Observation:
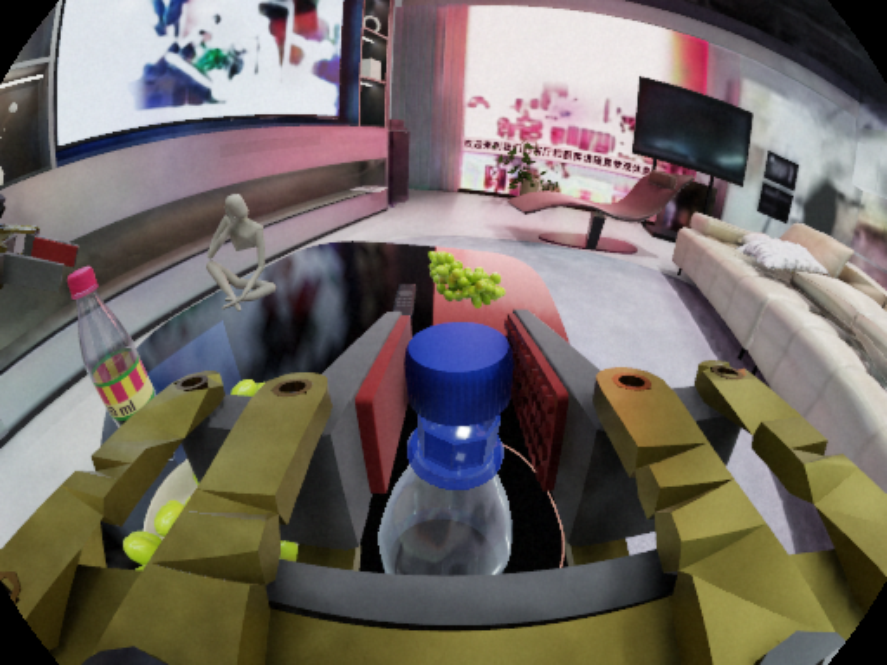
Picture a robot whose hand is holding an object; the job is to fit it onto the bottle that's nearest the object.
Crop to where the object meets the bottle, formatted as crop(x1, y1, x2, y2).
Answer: crop(400, 300, 580, 480)
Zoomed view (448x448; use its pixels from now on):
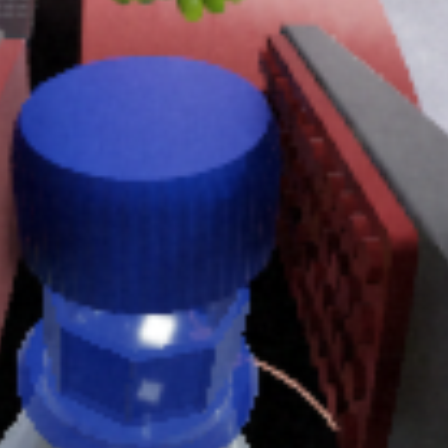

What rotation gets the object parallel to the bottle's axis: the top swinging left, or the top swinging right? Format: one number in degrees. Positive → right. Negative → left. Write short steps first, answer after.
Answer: Bottom at (147, 228)
10 mm back along its center line: (145, 157)
If it were straight, that would be at (153, 160)
The difference has a component of 8.0 px left
At about 8.99 px/mm, that's 8.0 / 8.99 = 0.9 mm
Its top leans asin(0.9 / 10) = 5° that way, so its bottom points right
=> 5

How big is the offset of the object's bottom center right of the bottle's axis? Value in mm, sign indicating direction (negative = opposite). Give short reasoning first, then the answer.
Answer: Bottom at (147, 228), bottle at (146, 283)
Gap along the axis ≈ 6.2 mm
Pushed straight on, it lands at (143, 267)
Its miss has a component of 4.9 px left
Scale that way ≈ 8.28 px/mm
Offset = 4.9 / 8.28 = 0.6 mm
=> -0.6

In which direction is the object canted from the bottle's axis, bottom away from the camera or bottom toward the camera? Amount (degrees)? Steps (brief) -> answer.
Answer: Bottom at (147, 228)
10 mm back along its center line: (145, 157)
If it were straight, that would be at (153, 160)
The difference has a component of 2.7 px away from the camera
At about 5.25 px/mm, that's 2.7 / 5.25 = 0.5 mm
Its top leans asin(0.5 / 10) = 3° that way, so its bottom points toward the camera
=> 3° toward

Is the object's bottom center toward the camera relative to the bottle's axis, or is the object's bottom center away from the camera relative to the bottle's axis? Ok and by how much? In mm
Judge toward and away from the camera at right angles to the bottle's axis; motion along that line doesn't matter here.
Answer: 2.9 mm away

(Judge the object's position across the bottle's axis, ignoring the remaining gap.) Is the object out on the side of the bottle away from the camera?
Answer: Yes

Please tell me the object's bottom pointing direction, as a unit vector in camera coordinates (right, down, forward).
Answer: [0.04, 0.89, 0.46]

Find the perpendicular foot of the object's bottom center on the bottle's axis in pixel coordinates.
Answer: (150, 244)

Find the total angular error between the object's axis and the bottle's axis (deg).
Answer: 6
